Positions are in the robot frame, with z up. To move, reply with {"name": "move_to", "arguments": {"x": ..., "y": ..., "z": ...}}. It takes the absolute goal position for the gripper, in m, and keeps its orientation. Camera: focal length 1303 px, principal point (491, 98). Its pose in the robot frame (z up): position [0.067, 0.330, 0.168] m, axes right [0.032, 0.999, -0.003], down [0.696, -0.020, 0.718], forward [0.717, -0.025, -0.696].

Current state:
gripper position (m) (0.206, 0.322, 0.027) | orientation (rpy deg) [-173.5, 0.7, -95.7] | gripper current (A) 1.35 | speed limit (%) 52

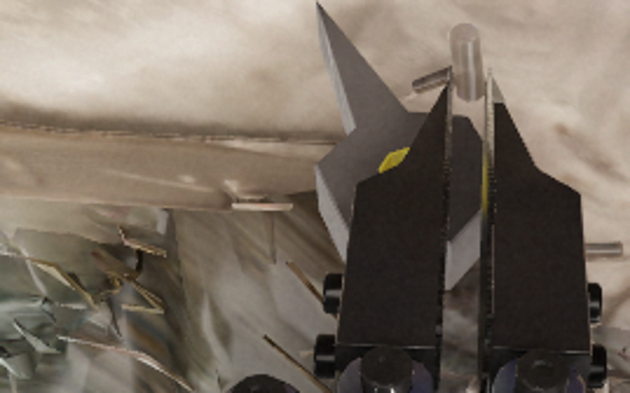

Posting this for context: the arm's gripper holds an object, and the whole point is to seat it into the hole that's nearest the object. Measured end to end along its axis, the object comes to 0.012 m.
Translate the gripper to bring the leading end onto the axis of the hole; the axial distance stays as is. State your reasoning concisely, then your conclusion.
Now at (0.206, 0.322, 0.027)
Move by (-0.001, -0.009, 0.004)
x: 0.206 - 0.001 = 0.205
y: 0.322 - 0.009 = 0.313
z: 0.027 + 0.004 = 0.031
So: {"name": "move_to", "arguments": {"x": 0.205, "y": 0.313, "z": 0.031}}
